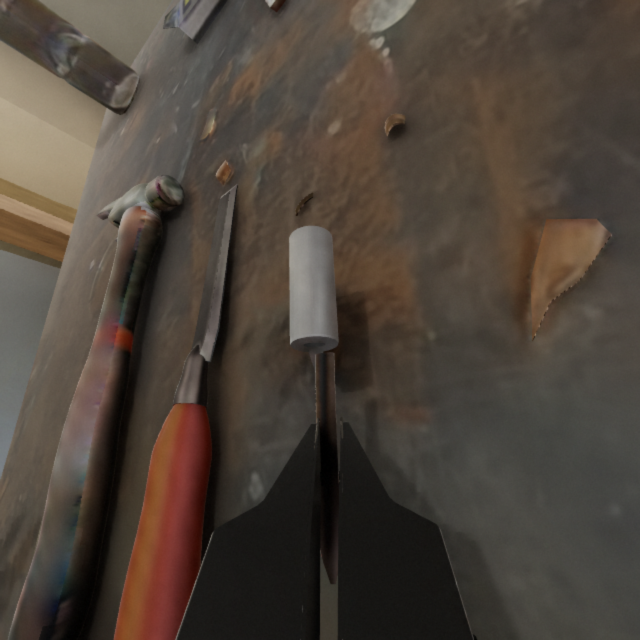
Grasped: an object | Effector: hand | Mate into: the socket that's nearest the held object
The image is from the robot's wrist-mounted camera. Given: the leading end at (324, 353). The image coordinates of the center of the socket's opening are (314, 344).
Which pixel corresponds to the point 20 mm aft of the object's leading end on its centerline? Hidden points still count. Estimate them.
(328, 441)
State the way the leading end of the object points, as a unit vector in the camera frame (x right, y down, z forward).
[-0.03, -0.93, 0.37]
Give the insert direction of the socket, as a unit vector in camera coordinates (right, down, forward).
[-0.04, -0.92, 0.39]
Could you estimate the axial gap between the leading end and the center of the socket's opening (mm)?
4.3
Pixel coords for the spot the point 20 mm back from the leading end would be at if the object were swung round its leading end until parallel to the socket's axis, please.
(328, 441)
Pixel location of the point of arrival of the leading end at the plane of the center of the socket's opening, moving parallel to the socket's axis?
(323, 336)
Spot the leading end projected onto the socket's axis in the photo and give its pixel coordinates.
(314, 360)
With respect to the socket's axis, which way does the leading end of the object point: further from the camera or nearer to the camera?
nearer
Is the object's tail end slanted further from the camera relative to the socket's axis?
yes
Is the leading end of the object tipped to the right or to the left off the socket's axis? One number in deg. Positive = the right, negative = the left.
0
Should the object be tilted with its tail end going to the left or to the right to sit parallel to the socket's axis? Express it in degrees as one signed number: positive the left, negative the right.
0
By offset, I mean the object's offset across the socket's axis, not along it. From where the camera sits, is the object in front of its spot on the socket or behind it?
in front
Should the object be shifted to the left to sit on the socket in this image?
Yes
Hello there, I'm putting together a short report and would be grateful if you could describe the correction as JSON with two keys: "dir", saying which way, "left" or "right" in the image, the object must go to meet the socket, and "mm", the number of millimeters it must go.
{"dir": "left", "mm": 2.4}
